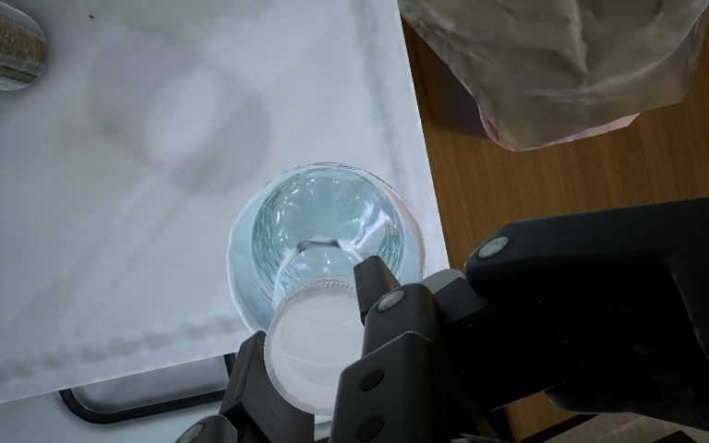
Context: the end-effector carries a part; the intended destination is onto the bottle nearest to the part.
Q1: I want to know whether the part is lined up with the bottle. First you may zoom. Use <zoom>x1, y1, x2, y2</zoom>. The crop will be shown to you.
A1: <zoom>190, 123, 510, 443</zoom>
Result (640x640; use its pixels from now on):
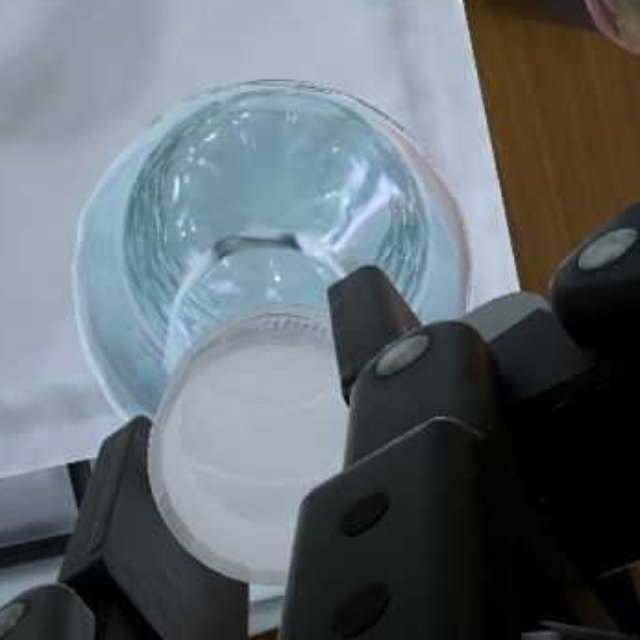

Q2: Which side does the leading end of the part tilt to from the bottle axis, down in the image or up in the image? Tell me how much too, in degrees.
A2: down, 1.2 degrees

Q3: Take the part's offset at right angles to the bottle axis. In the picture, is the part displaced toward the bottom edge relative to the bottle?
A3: Yes

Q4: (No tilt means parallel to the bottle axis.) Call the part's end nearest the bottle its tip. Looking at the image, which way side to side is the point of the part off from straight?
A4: Right

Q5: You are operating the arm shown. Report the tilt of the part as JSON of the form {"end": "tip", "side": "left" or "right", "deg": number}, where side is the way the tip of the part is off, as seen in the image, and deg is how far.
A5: {"end": "tip", "side": "right", "deg": 3.5}
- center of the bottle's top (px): (268, 347)
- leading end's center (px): (284, 426)
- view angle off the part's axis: 15.3 degrees
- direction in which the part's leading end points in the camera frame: [0.02, -0.08, 1.00]
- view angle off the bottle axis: 12.5 degrees
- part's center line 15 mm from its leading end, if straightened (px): (284, 467)
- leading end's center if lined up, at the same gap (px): (267, 358)
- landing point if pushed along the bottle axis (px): (284, 411)
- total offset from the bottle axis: 0.0081 m
